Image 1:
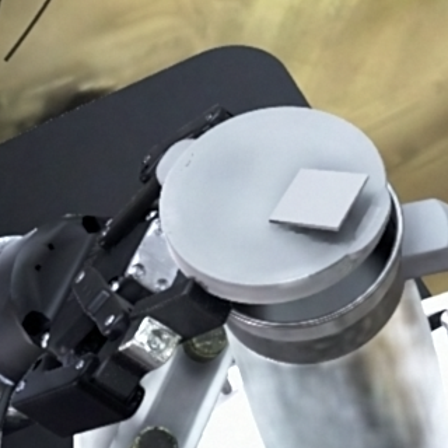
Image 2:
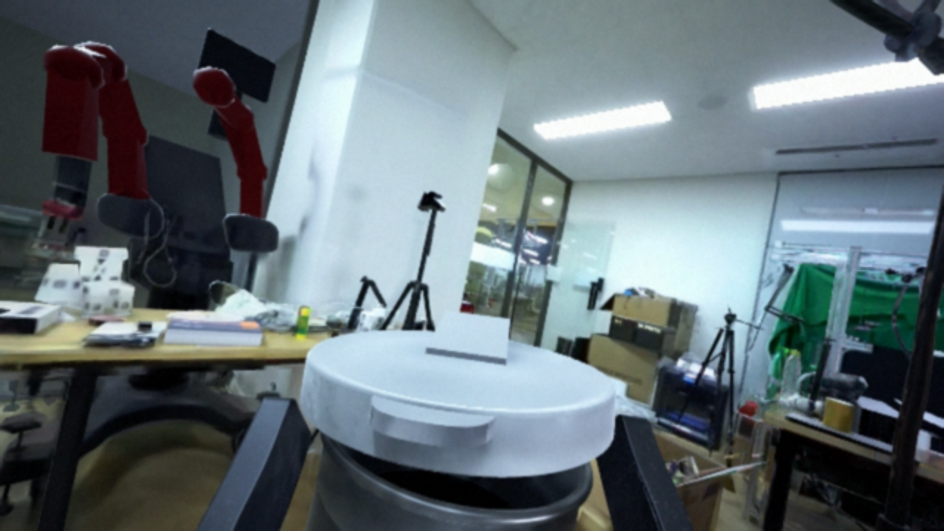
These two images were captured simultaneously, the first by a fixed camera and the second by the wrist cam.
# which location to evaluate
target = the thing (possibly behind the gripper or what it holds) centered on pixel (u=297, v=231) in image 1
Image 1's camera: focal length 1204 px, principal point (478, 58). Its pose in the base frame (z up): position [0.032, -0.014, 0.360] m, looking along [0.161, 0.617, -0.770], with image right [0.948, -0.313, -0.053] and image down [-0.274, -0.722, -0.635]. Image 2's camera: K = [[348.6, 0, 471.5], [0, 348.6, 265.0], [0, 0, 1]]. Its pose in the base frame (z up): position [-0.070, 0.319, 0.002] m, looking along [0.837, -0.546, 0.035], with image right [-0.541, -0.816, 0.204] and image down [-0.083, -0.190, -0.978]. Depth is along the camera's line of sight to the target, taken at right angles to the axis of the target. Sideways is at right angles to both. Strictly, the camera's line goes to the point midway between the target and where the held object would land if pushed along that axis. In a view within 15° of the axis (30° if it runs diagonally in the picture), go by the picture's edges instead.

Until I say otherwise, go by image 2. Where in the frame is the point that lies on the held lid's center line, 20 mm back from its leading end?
(466, 332)
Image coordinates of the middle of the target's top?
(458, 423)
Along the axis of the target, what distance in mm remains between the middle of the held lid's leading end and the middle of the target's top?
10.3 mm
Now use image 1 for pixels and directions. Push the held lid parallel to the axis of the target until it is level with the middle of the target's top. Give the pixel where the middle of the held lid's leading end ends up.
(282, 224)
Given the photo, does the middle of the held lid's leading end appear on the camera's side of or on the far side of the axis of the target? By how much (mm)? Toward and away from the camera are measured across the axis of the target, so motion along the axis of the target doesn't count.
Far side, 5.7 mm
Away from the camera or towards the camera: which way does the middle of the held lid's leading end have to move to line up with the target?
Towards
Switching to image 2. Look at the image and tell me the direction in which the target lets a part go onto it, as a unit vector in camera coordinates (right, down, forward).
[-0.20, 0.98, -0.03]
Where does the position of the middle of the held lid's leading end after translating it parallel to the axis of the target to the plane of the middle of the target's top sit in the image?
(451, 432)
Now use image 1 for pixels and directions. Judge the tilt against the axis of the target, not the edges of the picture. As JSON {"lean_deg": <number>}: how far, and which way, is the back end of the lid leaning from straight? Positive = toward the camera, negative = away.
{"lean_deg": -4}
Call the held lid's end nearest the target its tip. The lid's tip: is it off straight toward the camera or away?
Toward, by 4°.
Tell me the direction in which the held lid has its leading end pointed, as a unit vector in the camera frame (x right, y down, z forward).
[0.02, 0.70, 0.72]
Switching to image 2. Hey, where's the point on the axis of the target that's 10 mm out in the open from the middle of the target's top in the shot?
(464, 392)
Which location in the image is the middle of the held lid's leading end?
(458, 398)
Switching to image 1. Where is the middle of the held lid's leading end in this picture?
(278, 209)
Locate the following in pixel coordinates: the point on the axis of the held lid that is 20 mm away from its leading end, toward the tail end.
(270, 177)
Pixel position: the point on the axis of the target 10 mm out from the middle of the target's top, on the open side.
(293, 217)
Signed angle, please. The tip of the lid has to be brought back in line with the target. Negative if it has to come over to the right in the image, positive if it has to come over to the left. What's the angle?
-3°
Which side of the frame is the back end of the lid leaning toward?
Right
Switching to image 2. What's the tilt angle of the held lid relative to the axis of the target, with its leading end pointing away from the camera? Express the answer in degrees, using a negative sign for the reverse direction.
0
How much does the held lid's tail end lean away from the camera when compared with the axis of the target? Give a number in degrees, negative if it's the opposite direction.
0
